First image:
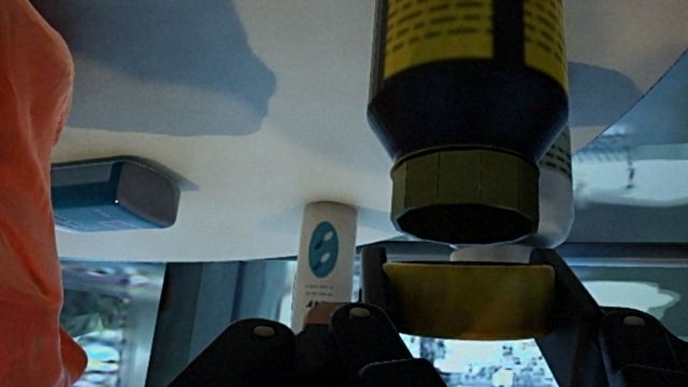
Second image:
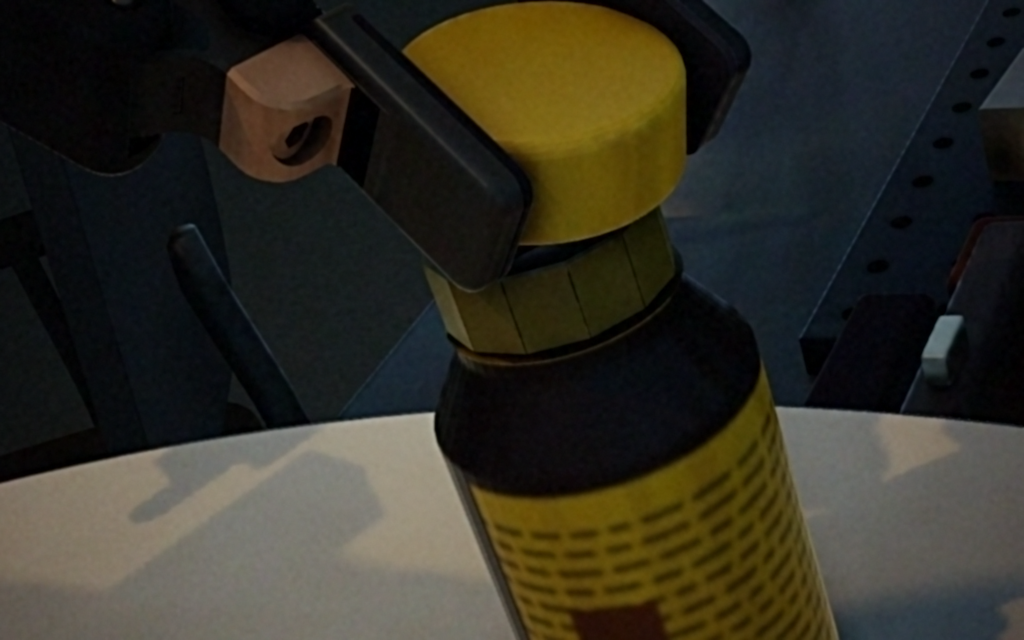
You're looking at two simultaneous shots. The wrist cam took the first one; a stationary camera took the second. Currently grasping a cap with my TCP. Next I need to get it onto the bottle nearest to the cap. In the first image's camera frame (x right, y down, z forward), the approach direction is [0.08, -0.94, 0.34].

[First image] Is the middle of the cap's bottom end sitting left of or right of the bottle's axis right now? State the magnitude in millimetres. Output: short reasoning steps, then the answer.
Leading end at (465, 262), bottle at (463, 226)
Gap along the axis ≈ 8.1 mm
Pushed straight on, it lands at (465, 230)
Its miss has a component of 2.0 px right
Scale that way ≈ 4.09 px/mm
Offset = 2.0 / 4.09 = 0.5 mm
Final answer: 0.5 mm right
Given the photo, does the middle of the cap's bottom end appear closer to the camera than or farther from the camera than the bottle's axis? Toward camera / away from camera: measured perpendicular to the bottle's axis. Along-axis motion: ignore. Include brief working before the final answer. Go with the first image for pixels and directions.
The first image: leading end at (465, 262), bottle at (463, 226)
The second image: leading end at (540, 166), bottle at (535, 215)
Let g be the gap along the axis, d the offset away from the first image's camera, and s the offset to the right in the first image
s ≈ 0.5 mm
In the first image it looks 8.7 mm out along the axis: 0.95 g + 0.3 d = 8.7
In the second image it looks 2.9 mm across the axis (right is positive): 0.73 d + 0.68 s = 2.9
Solving: g = 8.1 mm, d = 3.5 mm
Final answer: Farther
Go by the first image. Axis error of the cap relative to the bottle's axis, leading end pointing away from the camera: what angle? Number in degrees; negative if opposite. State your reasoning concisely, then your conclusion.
If it were straight, the cap would be seen about 76° from end-on
It's seen about 92° from end-on
Its tail end leans 92 - 76 = 16° farther from the camera, so its leading end points closer to the camera
Final answer: -16
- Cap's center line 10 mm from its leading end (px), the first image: (465, 303)
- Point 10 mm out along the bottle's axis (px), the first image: (463, 266)
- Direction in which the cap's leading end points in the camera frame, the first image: [0.02, -1.00, 0.08]
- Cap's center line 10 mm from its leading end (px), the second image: (536, 106)
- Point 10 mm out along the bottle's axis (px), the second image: (515, 156)
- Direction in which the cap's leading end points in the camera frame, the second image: [0.07, 0.78, 0.62]
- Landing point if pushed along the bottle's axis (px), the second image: (556, 215)
